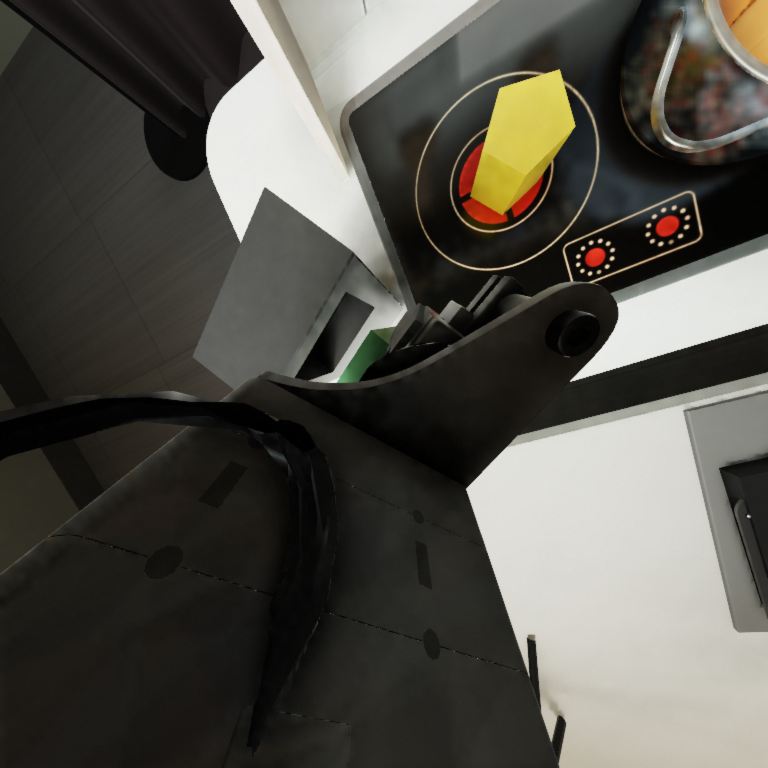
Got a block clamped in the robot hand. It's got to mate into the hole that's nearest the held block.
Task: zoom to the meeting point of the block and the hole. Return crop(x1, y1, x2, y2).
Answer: crop(260, 230, 480, 450)
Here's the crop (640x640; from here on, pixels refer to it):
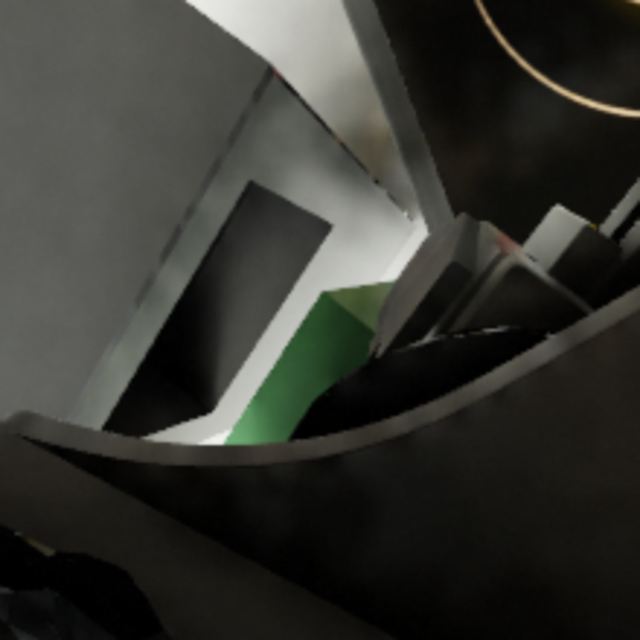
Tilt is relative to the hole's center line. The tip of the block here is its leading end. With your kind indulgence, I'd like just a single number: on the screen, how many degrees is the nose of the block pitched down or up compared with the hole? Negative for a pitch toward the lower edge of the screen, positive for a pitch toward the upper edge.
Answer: +2°
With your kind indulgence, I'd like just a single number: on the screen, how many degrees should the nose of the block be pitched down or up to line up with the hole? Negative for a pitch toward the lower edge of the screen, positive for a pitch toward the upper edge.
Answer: -2°
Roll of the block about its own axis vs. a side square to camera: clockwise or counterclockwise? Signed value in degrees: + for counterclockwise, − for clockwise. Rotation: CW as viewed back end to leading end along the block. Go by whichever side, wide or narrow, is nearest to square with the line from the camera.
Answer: 22
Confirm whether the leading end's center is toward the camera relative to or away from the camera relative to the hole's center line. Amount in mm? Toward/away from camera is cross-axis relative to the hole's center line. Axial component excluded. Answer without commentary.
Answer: Away, 3.8 mm
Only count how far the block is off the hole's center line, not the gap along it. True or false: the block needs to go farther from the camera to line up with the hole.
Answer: False
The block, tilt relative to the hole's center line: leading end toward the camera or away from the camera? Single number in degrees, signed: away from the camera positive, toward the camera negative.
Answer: 1
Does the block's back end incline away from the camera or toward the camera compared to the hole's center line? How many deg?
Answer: Toward, 1°
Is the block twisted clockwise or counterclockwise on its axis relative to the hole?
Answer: Counterclockwise
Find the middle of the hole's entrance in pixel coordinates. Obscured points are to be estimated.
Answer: (226, 325)
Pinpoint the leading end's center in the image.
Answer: (298, 384)
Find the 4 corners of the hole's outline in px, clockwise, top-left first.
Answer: (249, 179), (334, 225), (212, 413), (83, 458)
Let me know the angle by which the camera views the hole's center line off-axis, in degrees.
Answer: 72°
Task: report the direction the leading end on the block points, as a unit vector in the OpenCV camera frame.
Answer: [-0.78, -0.63, 0.06]
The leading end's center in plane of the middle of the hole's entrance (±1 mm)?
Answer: No
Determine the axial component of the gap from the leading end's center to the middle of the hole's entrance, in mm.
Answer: 13.2 mm
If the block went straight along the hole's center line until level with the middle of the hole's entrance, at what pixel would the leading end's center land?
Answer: (230, 332)
